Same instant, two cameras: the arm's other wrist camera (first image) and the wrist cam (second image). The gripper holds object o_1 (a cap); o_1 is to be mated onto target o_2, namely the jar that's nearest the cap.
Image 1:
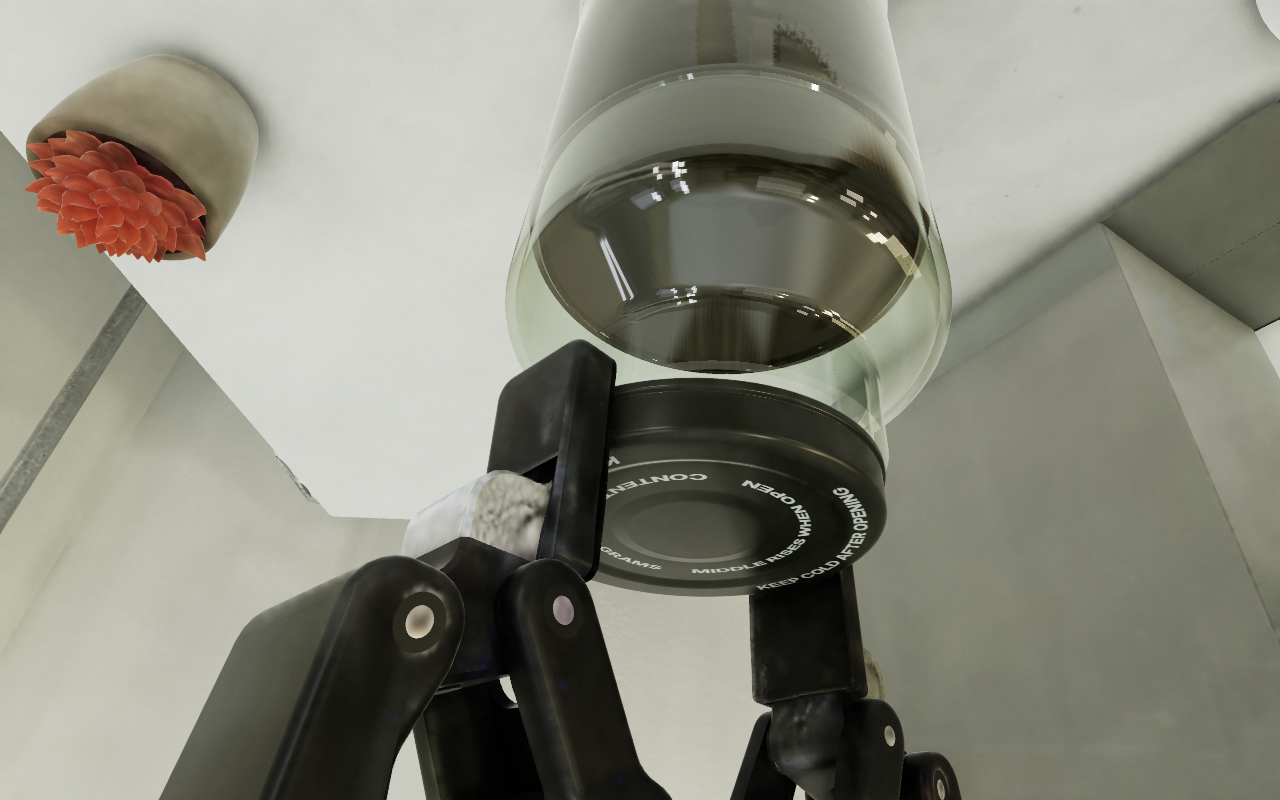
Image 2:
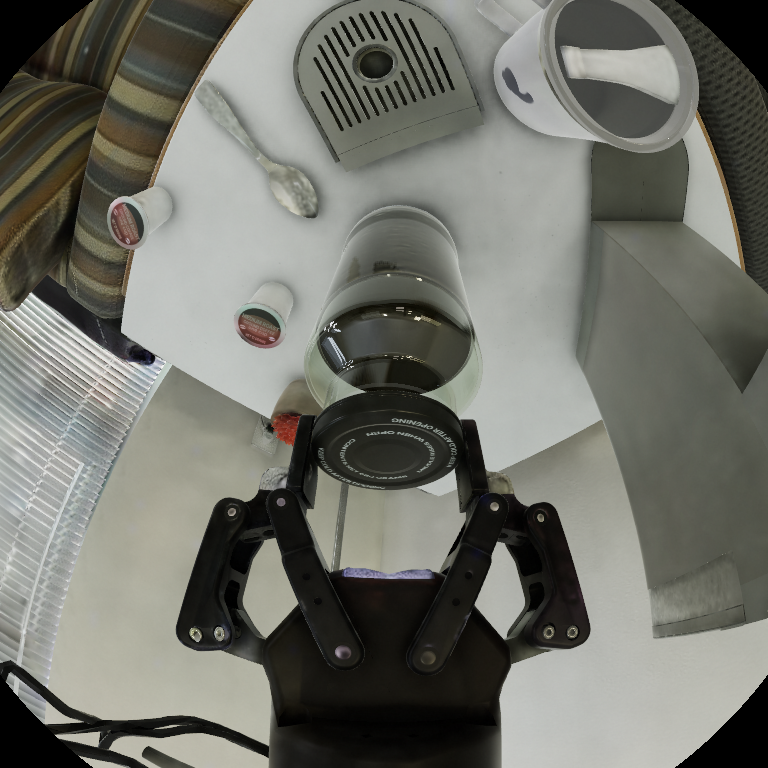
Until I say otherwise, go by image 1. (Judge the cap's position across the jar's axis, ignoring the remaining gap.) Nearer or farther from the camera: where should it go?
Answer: nearer

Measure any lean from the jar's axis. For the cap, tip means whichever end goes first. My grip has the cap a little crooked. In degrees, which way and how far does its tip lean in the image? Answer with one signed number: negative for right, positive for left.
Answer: 2°

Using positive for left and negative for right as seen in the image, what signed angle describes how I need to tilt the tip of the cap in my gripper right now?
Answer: -2°

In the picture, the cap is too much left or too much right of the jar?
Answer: Too much left

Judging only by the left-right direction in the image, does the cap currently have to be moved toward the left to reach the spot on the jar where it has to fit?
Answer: No

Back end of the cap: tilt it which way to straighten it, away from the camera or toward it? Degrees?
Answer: Toward the camera, 3°
